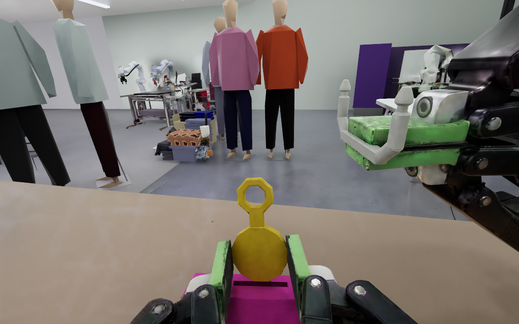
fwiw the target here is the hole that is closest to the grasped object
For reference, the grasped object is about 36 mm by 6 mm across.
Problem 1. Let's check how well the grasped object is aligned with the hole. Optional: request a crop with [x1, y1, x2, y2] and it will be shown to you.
[190, 150, 350, 310]
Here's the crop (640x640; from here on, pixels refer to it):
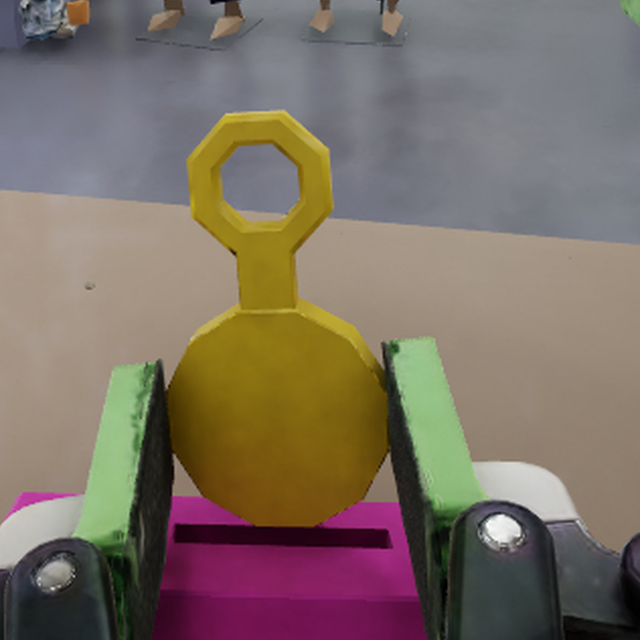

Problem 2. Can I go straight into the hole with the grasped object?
Not yet. Tilt the grasped object's back end 7° right and 6° farther from the camera, pivoting on its leading end. Turn it 11° counterclockwise, as seen from its back end. Shift the grasped object 0.8 mm left and 2.2 mm farther from the camera. Then guide it straight in.

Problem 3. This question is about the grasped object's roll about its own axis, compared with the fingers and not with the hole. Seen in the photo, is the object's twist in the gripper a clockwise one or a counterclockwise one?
It's a clockwise twist.

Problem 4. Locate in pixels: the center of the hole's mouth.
(281, 535)

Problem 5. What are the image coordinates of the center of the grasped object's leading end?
(287, 517)

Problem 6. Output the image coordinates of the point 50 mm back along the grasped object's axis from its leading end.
(262, 220)

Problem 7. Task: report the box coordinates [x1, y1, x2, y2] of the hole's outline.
[169, 523, 393, 548]

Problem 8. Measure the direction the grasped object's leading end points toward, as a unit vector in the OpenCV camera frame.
[0.08, 0.99, 0.06]

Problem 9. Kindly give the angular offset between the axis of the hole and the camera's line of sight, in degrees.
64°

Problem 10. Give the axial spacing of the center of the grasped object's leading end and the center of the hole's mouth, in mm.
4.1 mm

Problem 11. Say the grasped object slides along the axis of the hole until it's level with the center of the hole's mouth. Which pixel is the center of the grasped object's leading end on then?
(286, 542)

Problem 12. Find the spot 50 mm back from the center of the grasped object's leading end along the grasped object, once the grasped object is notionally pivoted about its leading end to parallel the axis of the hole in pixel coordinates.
(298, 213)
